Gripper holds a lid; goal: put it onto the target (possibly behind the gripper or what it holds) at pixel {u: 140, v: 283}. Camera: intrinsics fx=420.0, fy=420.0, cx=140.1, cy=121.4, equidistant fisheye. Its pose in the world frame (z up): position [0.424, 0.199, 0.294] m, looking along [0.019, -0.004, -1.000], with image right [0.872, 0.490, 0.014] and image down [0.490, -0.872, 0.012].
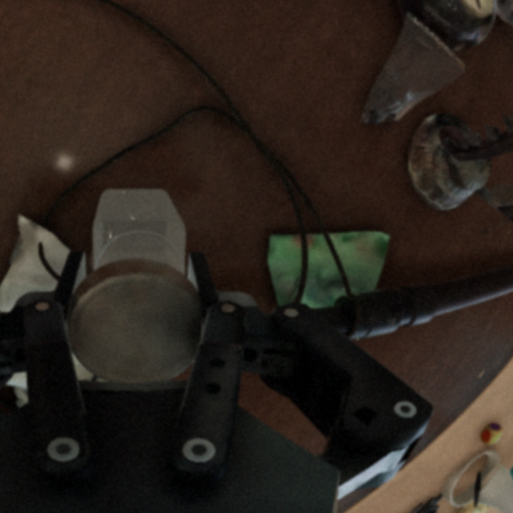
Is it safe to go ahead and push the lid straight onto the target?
Not yet. Swing the lid's tail end 3.3° nearer to the camera, pivoting on its leading end. Then guide it straight on.
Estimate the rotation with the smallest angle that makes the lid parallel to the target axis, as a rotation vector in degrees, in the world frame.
[-3, -1, 0]
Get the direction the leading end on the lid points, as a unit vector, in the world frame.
[-0.03, 0.05, -1.00]
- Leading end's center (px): [136, 318]
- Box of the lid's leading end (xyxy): [69, 257, 203, 370]
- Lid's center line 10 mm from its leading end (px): [136, 334]
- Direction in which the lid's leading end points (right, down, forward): [-0.01, -0.07, 1.00]
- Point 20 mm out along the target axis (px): [141, 304]
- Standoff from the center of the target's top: 30.8 mm
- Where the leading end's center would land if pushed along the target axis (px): [135, 283]
